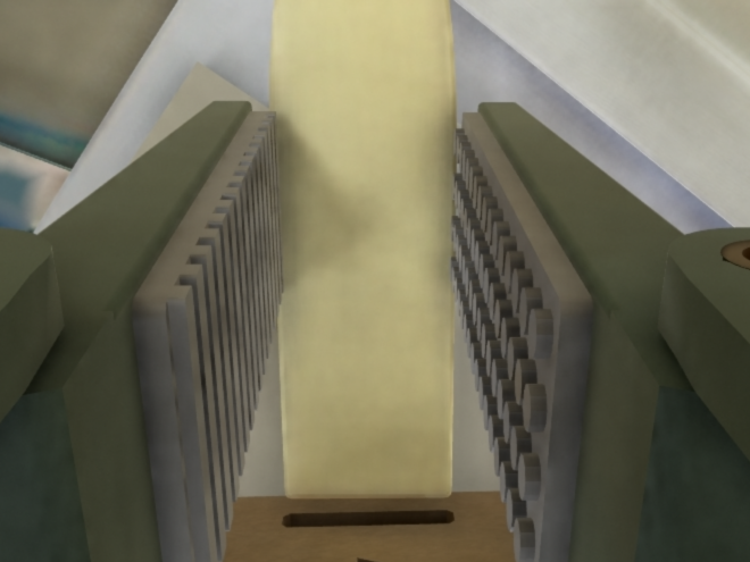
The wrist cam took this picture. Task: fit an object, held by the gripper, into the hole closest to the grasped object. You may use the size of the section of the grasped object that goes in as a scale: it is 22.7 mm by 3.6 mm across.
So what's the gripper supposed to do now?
Swing the object's rear end 3° closer to the camera, pivoting on its leading end. Move the object 3.2 mm farther from the camera. Then slide it straight in.
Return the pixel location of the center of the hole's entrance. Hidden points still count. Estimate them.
(368, 518)
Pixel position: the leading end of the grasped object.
(368, 496)
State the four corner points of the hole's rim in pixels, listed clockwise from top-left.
(284, 513), (453, 509), (455, 523), (280, 527)
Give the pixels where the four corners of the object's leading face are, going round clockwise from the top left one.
(286, 493), (449, 491), (452, 499), (284, 502)
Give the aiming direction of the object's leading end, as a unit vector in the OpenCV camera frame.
[0.00, 0.97, 0.25]
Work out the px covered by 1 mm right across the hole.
7.1
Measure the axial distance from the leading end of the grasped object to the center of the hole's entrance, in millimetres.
4.6 mm
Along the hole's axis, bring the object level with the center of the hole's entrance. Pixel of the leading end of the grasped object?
(369, 527)
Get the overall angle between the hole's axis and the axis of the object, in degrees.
3°
